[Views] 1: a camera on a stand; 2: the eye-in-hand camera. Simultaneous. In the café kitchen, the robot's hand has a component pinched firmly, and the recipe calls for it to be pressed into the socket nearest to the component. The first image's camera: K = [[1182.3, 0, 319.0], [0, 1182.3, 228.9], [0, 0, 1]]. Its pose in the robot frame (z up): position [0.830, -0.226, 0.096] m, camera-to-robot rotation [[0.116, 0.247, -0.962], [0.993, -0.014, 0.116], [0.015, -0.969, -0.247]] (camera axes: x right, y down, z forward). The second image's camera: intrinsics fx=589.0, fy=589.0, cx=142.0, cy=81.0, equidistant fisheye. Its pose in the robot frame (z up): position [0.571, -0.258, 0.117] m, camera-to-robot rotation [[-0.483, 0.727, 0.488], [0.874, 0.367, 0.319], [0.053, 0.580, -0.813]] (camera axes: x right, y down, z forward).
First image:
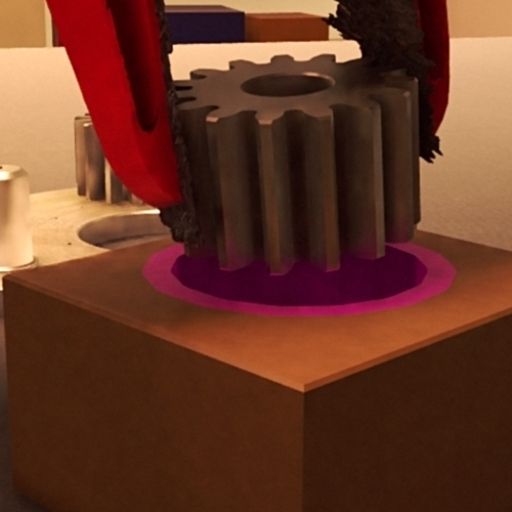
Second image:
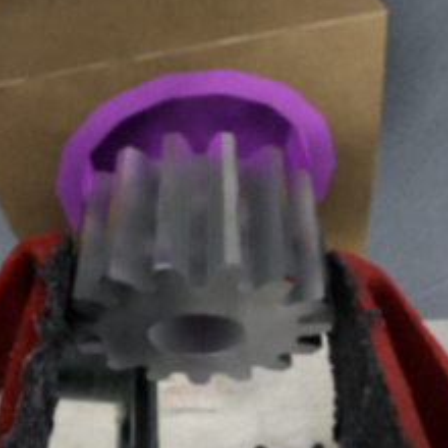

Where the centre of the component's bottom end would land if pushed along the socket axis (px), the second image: (196, 184)
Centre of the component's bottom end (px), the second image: (200, 213)
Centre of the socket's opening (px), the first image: (299, 266)
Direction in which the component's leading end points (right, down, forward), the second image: [0.08, -0.63, 0.77]

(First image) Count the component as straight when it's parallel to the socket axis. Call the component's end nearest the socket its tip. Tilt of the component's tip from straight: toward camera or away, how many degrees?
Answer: Away, 7°

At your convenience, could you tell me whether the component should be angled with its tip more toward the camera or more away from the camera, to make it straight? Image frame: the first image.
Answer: Toward
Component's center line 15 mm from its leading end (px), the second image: (199, 283)
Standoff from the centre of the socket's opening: 7 mm
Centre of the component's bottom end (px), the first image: (296, 225)
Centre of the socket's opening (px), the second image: (198, 186)
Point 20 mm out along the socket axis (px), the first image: (300, 152)
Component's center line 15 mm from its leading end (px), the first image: (291, 142)
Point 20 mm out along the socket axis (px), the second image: (212, 270)

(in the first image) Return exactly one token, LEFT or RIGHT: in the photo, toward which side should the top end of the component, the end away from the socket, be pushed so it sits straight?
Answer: RIGHT

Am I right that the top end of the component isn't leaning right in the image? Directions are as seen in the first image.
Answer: Yes
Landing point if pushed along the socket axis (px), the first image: (295, 266)
